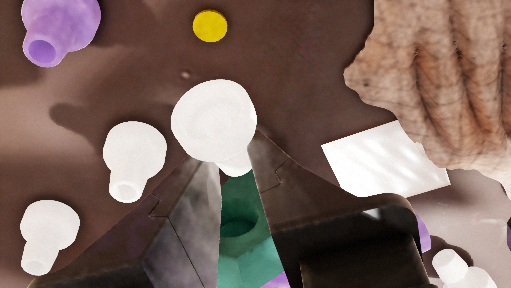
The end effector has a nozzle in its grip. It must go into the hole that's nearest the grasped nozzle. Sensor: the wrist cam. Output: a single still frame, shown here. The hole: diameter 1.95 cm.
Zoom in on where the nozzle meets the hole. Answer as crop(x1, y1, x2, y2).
crop(150, 38, 400, 288)
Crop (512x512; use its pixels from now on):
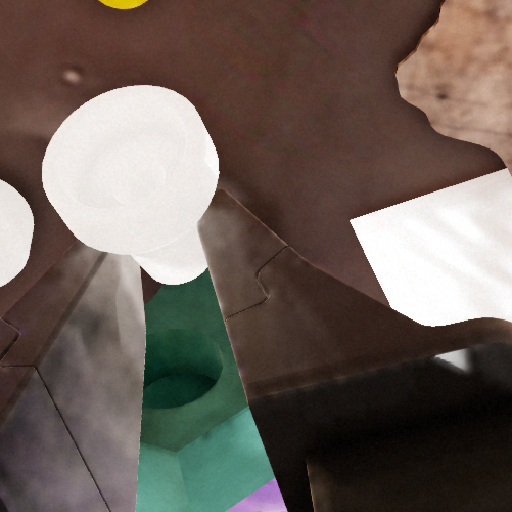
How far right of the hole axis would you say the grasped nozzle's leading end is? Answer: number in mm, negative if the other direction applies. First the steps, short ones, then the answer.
Leading end at (180, 253), hole at (169, 367)
Gap along the axis ≈ 31.2 mm
Pushed straight in, it lands at (208, 384)
Its miss has a component of 34.2 px right
Scale that way ≈ 5.59 px/mm
Offset = 34.2 / 5.59 = 6.1 mm
Answer: 6.1
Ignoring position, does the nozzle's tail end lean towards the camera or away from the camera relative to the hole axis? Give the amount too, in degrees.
Towards, 13°
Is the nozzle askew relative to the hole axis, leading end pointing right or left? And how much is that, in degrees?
Right, 11°
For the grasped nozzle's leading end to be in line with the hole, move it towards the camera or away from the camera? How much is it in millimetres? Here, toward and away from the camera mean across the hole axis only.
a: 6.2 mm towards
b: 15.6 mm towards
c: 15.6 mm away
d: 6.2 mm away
d
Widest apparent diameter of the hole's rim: 108 px
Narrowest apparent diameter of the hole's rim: 78 px
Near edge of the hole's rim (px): (178, 406)
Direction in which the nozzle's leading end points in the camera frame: [0.28, 0.54, 0.79]
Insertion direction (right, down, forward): [0.14, 0.76, 0.64]
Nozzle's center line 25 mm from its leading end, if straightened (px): (153, 127)
